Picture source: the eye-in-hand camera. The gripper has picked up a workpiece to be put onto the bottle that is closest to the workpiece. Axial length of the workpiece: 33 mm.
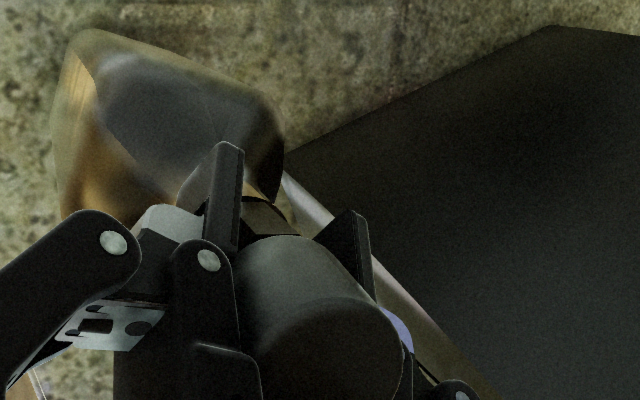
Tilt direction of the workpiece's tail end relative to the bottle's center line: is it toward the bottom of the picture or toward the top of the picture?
Down
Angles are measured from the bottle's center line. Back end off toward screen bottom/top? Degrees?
Toward screen bottom, 2°
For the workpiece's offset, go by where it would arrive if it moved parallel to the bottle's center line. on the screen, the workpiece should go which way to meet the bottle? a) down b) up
b
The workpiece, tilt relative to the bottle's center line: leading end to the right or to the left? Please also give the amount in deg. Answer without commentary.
Right, 3°
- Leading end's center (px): x=277, y=298
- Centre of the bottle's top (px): x=272, y=285
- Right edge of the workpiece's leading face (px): x=343, y=289
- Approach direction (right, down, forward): [-0.37, -0.27, 0.89]
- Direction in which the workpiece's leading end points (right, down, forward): [-0.32, -0.31, 0.89]
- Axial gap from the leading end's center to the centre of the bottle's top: 1.9 mm
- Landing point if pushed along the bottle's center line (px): x=274, y=295
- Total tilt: 4°
